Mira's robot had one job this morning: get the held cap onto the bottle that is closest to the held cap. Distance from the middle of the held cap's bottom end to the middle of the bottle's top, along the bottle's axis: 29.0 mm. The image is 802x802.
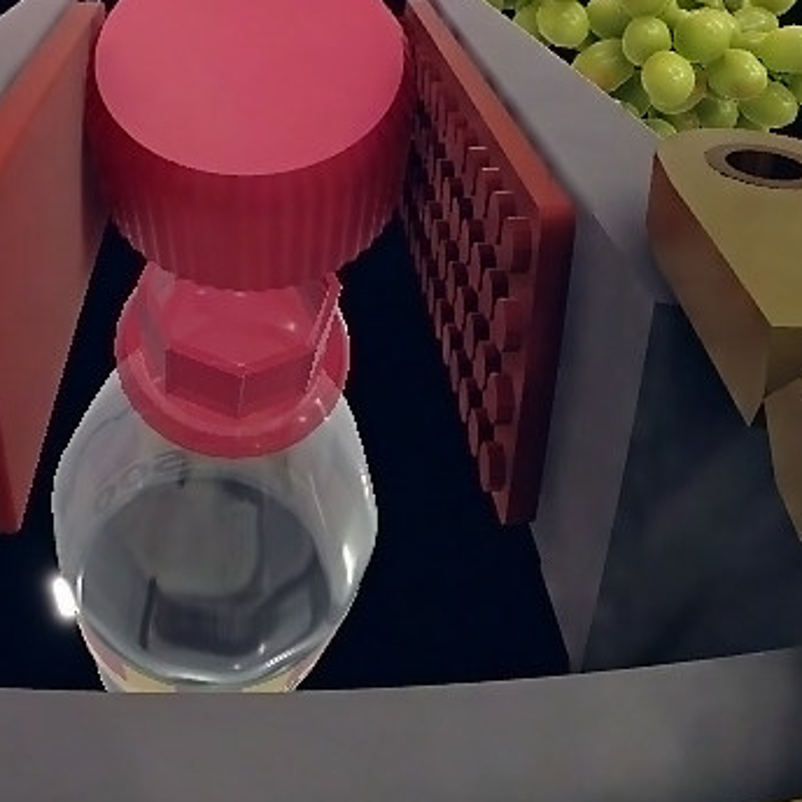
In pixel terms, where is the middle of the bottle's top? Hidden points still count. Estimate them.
[240, 284]
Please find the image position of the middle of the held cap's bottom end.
[251, 158]
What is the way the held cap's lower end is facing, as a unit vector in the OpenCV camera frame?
[-0.03, 0.54, 0.84]
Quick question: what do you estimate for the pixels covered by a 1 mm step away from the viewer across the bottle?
7.0
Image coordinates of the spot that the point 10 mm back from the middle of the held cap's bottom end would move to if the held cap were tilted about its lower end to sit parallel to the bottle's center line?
[259, 92]
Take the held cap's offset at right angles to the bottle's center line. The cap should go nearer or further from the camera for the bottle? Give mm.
Further, 2.8 mm.
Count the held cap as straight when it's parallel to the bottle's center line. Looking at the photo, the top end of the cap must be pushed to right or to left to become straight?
right
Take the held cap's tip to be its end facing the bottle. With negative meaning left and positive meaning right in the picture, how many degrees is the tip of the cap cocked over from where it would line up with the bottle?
5°
